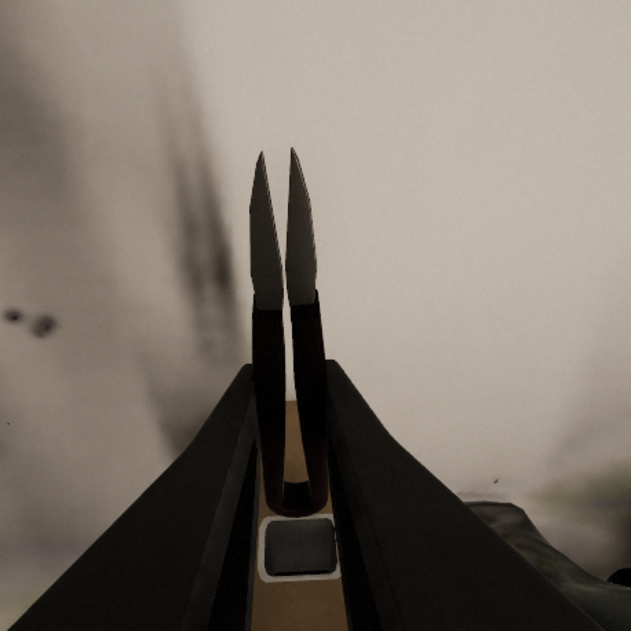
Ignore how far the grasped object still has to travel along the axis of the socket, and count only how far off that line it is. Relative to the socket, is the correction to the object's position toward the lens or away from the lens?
Away from the lens
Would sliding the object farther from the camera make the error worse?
No
